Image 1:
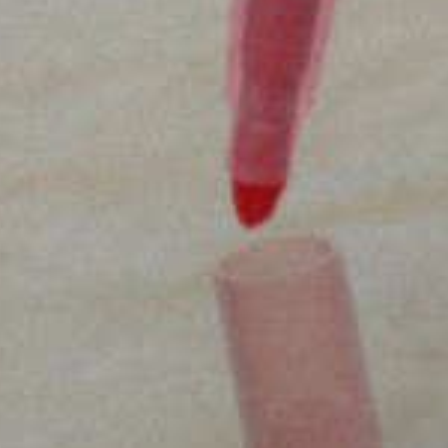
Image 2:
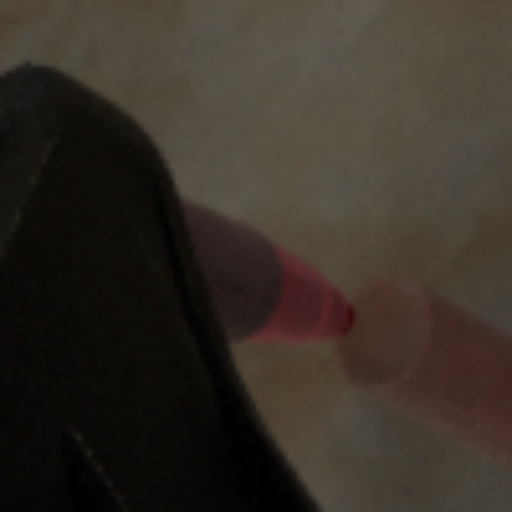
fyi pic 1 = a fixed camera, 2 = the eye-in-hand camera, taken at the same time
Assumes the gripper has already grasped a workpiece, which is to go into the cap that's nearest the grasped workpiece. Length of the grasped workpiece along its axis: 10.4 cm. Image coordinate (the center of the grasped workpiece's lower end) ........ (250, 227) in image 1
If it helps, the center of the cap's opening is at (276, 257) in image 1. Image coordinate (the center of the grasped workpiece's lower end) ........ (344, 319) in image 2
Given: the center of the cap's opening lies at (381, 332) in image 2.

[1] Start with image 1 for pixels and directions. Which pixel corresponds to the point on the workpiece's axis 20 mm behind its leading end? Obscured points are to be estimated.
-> (279, 32)
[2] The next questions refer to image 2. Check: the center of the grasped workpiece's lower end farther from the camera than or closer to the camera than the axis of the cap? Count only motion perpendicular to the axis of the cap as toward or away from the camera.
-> farther
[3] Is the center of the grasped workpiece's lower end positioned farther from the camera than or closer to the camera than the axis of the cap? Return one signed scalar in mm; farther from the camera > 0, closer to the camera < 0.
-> 1.9
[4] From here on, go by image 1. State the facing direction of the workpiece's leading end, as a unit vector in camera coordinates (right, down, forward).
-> [-0.15, 0.92, 0.35]
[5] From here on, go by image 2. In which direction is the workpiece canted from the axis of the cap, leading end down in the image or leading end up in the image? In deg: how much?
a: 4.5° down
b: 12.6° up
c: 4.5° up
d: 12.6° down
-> c
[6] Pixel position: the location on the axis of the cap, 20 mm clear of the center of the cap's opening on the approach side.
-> (258, 264)
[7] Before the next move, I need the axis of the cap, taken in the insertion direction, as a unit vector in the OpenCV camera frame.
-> [0.68, 0.46, 0.56]
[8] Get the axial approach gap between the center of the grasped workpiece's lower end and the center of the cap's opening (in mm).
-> 3.7 mm
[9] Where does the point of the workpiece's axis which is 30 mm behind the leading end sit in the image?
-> (208, 277)
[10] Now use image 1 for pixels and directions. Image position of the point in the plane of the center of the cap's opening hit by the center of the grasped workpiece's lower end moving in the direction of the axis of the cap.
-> (257, 263)
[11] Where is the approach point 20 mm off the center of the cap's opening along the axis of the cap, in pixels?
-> (236, 61)
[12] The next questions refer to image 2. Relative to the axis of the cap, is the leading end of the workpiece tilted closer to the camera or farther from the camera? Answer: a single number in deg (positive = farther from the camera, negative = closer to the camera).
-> 18.3
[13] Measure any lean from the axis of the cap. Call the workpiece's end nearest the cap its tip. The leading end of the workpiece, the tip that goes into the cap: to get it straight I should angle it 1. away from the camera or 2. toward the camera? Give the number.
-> 2
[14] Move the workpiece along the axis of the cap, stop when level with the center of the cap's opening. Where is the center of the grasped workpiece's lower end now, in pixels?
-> (365, 331)
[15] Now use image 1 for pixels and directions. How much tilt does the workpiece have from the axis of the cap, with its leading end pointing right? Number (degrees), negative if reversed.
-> -18.4
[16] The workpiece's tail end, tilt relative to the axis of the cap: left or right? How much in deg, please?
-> right, 18.4°
